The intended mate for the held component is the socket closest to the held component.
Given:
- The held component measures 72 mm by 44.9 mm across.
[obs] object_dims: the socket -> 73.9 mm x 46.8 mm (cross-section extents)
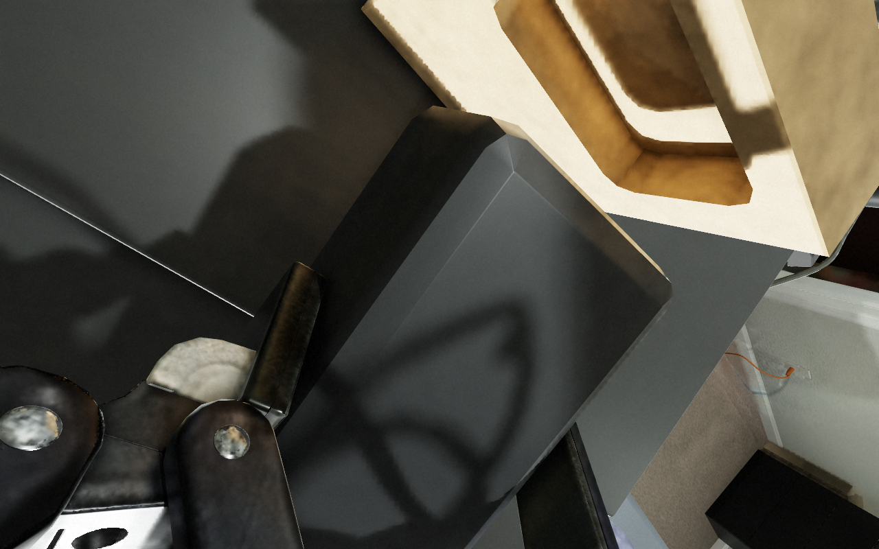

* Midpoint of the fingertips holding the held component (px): (426, 353)
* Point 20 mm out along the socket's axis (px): (574, 167)
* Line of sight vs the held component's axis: 79°
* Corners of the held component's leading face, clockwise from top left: (439, 101), (516, 114), (677, 278), (583, 233)

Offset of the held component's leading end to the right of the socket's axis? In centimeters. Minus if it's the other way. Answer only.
0.0

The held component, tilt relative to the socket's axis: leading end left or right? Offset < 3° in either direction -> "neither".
neither
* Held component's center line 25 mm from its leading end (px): (498, 272)

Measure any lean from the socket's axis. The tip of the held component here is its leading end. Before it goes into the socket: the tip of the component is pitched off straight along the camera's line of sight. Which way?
Toward the lens
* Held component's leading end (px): (559, 191)
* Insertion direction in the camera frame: [0.60, -0.79, 0.06]
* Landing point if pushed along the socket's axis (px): (623, 105)
